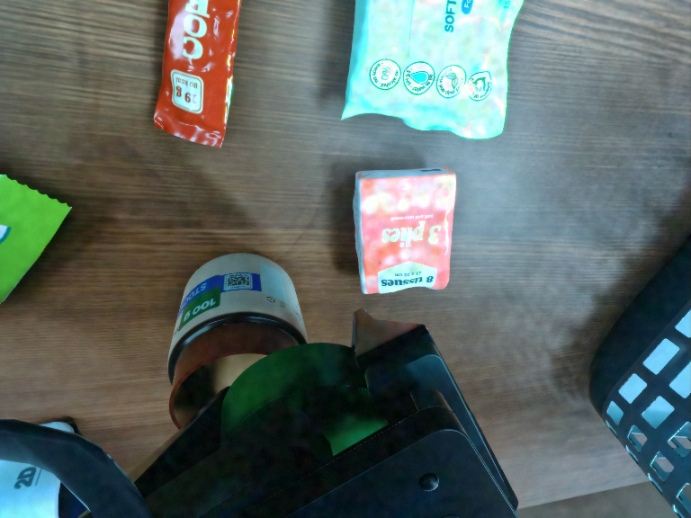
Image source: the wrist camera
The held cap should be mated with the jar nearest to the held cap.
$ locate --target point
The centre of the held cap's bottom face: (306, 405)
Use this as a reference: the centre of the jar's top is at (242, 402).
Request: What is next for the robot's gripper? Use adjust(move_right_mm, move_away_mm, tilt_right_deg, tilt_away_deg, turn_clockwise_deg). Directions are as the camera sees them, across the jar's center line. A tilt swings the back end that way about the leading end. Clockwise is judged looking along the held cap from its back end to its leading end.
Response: adjust(-26.1, 6.4, 0, 0, 0)
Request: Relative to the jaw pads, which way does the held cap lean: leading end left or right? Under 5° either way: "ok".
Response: ok
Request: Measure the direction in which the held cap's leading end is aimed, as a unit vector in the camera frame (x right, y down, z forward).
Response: [-0.24, -0.48, 0.84]
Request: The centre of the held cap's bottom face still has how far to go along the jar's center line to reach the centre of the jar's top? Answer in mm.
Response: 12.9 mm
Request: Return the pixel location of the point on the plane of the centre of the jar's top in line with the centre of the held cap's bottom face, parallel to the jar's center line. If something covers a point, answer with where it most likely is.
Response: (302, 382)
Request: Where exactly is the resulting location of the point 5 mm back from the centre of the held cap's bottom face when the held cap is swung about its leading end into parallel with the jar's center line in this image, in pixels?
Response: (308, 415)
